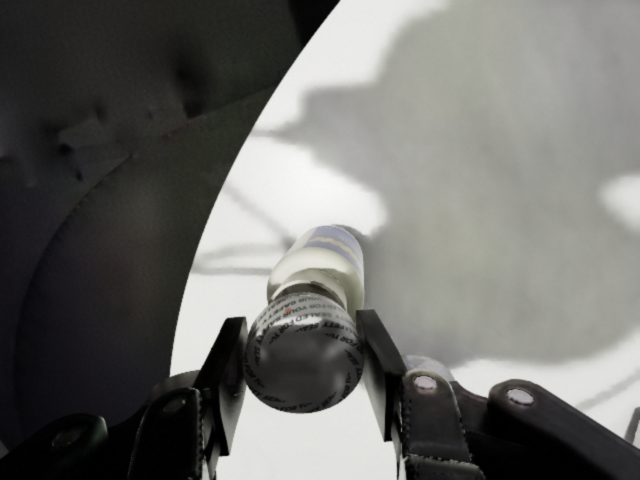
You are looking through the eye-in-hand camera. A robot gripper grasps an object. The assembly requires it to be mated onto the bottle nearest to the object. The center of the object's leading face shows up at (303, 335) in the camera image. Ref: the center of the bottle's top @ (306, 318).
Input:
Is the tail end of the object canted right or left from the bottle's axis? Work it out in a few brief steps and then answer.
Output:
Leading end at (303, 335)
10 mm back along its center line: (303, 353)
If it were straight, that would be at (297, 350)
The difference has a component of 6.3 px right
At about 2.89 px/mm, that's 6.3 / 2.89 = 2.2 mm
Its tail end leans asin(2.2 / 10) = 13° that way, so its leading end points left
Answer: right
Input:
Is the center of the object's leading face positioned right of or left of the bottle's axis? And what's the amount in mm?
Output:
right, 0.9 mm
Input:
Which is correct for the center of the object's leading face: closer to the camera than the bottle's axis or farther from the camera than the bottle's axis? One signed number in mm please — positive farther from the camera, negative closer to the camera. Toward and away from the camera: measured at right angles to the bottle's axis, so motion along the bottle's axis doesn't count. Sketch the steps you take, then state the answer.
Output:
Leading end at (303, 335), bottle at (306, 318)
Gap along the axis ≈ 7.3 mm
Pushed straight on, it lands at (306, 325)
Its miss has a component of 6.2 px farther from the camera
Scale that way ≈ 2.23 px/mm
Offset = 6.2 / 2.23 = 2.8 mm
Answer: +2.8
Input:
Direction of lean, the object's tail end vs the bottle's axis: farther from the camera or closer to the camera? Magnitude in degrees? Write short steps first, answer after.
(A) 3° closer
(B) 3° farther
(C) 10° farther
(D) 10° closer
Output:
Leading end at (303, 335)
10 mm back along its center line: (303, 353)
If it were straight, that would be at (297, 350)
The difference has a component of 1.2 px farther from the camera
At about 2.51 px/mm, that's 1.2 / 2.51 = 0.5 mm
Its tail end leans asin(0.5 / 10) = 3° that way, so its leading end points closer to the camera
Answer: B
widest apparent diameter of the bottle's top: 82 px
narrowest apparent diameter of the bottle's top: 73 px
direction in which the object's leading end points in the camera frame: [-0.07, -0.34, 0.94]
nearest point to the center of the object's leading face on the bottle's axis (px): (302, 328)
